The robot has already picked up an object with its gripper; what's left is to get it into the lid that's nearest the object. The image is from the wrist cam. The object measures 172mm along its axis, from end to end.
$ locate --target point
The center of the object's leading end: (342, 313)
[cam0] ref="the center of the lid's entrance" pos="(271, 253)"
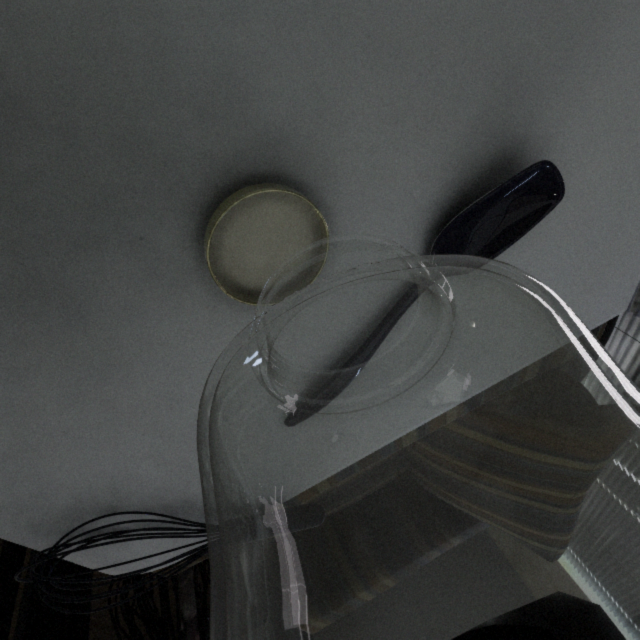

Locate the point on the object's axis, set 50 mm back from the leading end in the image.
(397, 441)

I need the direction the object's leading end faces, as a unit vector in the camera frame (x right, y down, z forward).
[-0.20, -0.61, 0.77]

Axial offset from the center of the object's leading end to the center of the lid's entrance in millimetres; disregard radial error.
79.4 mm

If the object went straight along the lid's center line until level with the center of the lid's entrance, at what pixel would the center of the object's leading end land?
(275, 225)

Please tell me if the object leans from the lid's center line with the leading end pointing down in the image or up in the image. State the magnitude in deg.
up, 1°

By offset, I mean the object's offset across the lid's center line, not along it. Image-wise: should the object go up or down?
Down

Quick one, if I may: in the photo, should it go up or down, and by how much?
Down, 14.7 mm

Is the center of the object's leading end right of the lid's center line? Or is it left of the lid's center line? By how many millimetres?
right, 3.0 mm

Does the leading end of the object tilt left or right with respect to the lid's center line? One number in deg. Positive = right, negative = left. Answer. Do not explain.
11

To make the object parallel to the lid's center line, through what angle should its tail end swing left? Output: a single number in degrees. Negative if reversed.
-11

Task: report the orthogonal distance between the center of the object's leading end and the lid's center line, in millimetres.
15.0 mm
